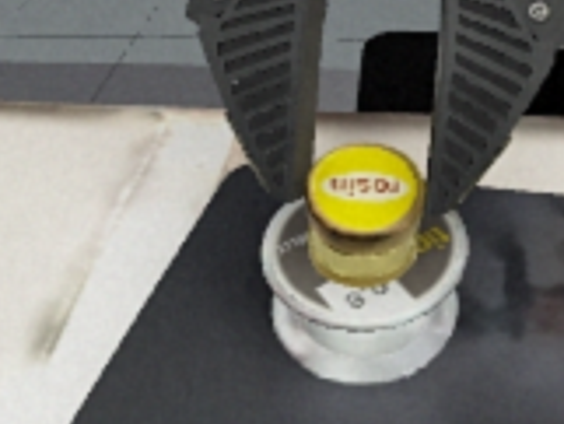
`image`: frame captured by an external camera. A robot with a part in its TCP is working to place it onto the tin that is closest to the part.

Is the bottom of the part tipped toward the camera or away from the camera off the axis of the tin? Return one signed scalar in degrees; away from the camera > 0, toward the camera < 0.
+11
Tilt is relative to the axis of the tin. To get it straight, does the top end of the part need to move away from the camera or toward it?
Away
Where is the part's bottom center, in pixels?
(365, 204)
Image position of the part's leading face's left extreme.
(306, 204)
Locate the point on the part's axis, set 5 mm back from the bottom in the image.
(365, 193)
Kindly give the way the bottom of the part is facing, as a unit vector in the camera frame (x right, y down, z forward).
[0.04, 0.70, 0.72]
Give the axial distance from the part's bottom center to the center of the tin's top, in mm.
6 mm
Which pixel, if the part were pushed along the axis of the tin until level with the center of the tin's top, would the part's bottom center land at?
(365, 219)
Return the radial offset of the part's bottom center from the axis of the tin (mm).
1 mm
